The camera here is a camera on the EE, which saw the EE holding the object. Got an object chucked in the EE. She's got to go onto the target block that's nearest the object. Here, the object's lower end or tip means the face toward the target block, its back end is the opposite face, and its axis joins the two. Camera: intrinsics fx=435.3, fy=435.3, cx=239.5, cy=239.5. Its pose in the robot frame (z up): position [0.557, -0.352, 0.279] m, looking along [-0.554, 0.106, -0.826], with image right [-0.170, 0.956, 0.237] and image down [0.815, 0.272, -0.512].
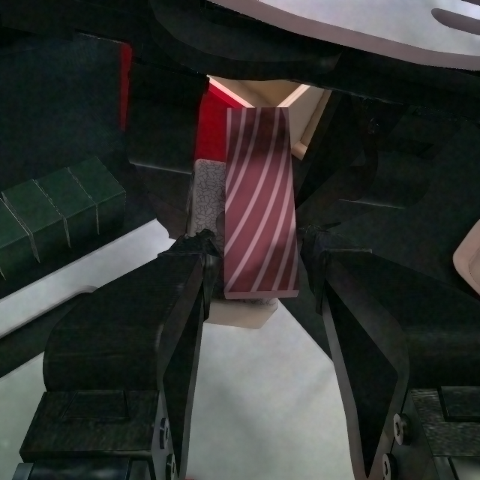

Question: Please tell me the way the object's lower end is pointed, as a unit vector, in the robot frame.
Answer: [-0.19, 0.24, -0.95]

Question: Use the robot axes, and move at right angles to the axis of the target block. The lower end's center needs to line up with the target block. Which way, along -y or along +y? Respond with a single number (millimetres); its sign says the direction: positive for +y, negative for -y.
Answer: -6

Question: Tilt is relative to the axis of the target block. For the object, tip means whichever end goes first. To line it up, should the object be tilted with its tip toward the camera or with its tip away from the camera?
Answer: Tilt it 13° with its tip toward the camera.

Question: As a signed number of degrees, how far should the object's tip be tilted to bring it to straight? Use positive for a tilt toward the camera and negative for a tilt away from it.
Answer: +13°

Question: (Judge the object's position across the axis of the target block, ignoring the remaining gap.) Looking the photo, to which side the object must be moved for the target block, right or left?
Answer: Left

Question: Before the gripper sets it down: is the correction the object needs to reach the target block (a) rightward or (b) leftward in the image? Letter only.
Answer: b

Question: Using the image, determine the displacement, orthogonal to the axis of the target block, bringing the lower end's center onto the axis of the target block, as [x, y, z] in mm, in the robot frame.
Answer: [-0.2, -5.7, 0.0]

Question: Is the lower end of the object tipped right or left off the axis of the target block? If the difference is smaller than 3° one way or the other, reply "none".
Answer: Right
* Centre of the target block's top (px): (235, 223)
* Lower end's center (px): (259, 203)
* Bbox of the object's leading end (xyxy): [225, 123, 296, 299]
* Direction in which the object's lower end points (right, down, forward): [0.04, 0.40, 0.92]
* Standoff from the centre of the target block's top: 17 mm
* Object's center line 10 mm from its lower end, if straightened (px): (267, 187)
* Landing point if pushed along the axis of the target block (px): (248, 227)
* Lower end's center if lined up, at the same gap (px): (245, 198)
